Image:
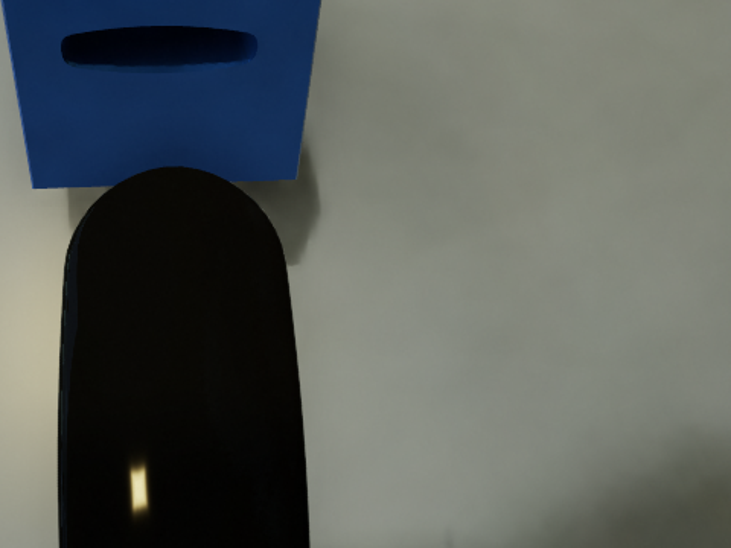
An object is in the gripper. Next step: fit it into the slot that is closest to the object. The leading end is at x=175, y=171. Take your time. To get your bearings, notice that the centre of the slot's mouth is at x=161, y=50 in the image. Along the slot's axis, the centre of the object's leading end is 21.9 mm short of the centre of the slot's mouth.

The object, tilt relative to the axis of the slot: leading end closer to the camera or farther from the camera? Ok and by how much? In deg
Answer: closer, 22 deg

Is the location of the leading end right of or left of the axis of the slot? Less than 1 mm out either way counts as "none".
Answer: none

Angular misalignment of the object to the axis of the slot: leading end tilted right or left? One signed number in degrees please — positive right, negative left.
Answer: 4

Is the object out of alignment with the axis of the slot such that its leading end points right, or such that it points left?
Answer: right

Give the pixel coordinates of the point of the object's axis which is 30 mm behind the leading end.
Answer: x=183, y=509

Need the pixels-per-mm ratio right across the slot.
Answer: 8.9

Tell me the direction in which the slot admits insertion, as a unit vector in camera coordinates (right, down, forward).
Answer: [-0.14, -0.70, 0.70]

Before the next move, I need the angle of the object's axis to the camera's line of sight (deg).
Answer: 60 deg

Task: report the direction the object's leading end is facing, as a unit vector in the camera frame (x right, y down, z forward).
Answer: [-0.06, -0.92, 0.40]

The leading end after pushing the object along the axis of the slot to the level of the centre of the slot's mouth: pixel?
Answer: x=162, y=49
